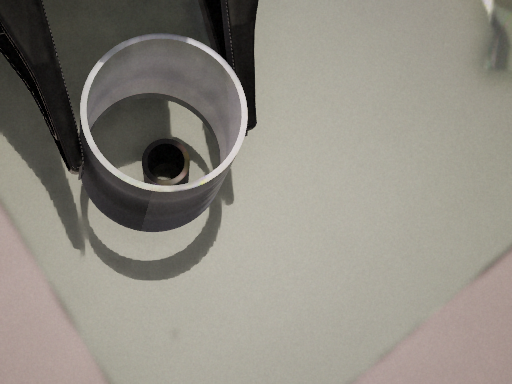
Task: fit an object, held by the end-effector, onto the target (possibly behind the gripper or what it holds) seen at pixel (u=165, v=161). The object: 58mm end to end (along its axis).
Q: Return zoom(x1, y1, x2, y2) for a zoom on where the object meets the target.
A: zoom(60, 50, 260, 250)
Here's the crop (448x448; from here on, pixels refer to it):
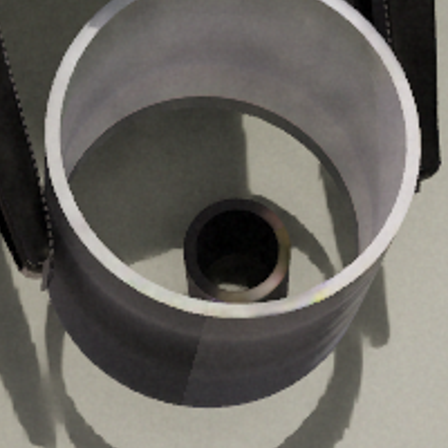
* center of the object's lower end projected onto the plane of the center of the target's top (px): [206, 254]
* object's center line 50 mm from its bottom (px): [230, 154]
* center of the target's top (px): [237, 250]
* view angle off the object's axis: 17°
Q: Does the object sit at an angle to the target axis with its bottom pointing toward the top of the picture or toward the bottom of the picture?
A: down
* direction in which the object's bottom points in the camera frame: [-0.16, 0.26, 0.95]
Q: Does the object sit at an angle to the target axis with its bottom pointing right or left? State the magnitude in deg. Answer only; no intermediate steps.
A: left, 5°
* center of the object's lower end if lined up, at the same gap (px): [237, 246]
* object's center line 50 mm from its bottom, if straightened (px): [199, 176]
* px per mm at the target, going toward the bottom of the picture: 5.8
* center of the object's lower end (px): [205, 250]
